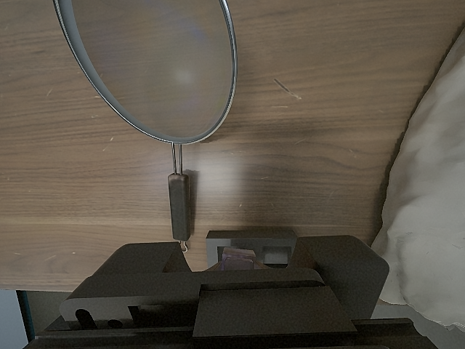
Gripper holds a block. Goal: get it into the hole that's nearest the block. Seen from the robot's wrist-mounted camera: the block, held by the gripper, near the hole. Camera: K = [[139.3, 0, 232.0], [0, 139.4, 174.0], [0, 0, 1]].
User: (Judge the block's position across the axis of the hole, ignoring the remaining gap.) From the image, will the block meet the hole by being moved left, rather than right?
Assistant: Yes

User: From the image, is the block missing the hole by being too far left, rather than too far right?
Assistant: No

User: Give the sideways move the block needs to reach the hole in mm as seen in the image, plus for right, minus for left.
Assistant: -7.1 mm

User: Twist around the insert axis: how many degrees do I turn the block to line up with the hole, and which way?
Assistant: 7°, counterclockwise

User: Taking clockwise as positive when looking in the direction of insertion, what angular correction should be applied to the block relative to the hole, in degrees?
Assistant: -7°

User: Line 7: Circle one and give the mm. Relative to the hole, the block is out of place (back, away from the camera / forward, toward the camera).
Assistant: Forward, toward the camera, 9.4 mm

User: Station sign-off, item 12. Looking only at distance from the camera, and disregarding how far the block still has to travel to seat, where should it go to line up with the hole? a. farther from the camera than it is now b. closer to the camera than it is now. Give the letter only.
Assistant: a

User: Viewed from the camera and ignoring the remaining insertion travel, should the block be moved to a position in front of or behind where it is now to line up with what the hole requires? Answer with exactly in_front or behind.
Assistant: behind

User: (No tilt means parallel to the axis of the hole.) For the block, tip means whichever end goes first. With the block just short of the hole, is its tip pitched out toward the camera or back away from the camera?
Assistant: Back away from the camera
